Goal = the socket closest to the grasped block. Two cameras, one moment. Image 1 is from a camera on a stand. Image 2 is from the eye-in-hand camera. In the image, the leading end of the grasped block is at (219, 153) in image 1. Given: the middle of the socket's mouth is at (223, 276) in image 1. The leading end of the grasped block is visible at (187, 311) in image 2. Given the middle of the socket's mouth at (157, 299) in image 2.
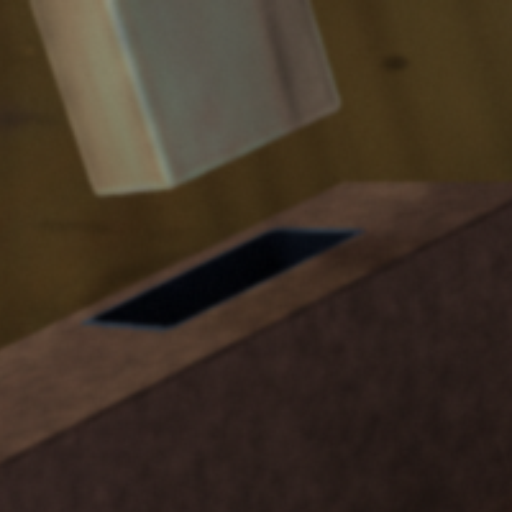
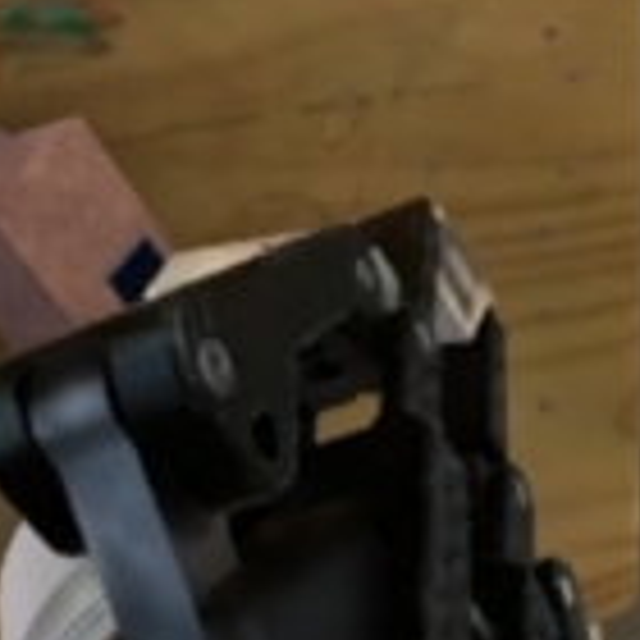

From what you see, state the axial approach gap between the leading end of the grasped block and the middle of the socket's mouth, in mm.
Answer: 14 mm
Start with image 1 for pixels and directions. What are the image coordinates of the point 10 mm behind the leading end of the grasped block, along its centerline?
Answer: (190, 63)
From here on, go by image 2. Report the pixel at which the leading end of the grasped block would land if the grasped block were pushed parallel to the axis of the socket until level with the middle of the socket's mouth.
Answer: (148, 315)
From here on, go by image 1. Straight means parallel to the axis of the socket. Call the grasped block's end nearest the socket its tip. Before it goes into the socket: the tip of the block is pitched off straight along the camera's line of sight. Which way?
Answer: Toward the lens
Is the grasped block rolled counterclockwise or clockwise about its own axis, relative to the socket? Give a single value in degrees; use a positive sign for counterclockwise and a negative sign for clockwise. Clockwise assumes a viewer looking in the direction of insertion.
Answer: 3
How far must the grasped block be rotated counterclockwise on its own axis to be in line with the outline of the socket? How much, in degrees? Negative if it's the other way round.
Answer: -3
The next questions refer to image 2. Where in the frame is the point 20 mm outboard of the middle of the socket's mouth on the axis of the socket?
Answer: (213, 292)
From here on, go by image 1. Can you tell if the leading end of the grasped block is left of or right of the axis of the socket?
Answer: Right
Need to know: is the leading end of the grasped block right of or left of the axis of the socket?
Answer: Right
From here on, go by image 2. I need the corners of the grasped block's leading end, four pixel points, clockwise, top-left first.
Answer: (172, 252), (229, 326), (201, 370), (141, 295)
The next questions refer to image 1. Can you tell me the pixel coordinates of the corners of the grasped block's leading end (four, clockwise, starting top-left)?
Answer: (92, 198), (263, 119), (346, 108), (171, 190)
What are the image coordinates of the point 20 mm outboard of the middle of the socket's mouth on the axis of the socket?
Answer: (170, 103)
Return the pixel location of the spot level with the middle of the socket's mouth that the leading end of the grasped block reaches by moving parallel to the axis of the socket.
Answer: (255, 275)
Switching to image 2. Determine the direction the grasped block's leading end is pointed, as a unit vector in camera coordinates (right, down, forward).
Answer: [-0.82, 0.18, 0.55]
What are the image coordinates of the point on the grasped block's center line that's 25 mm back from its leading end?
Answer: (266, 301)
